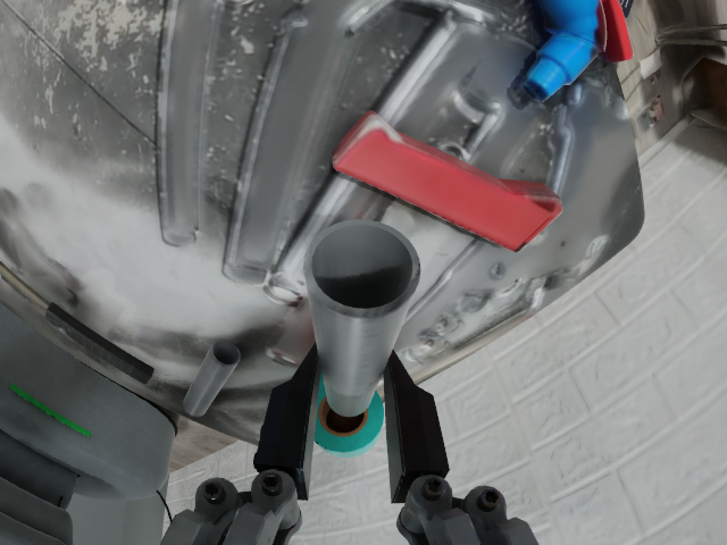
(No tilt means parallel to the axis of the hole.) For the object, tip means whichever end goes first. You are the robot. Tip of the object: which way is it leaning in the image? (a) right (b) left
b
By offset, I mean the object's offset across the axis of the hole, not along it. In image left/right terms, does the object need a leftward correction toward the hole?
Yes
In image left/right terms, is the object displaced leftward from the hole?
No
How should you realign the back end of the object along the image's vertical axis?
Tilt it up
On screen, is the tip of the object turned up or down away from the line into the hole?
up
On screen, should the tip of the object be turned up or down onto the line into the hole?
down
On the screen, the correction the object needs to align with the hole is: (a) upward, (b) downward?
(b) downward
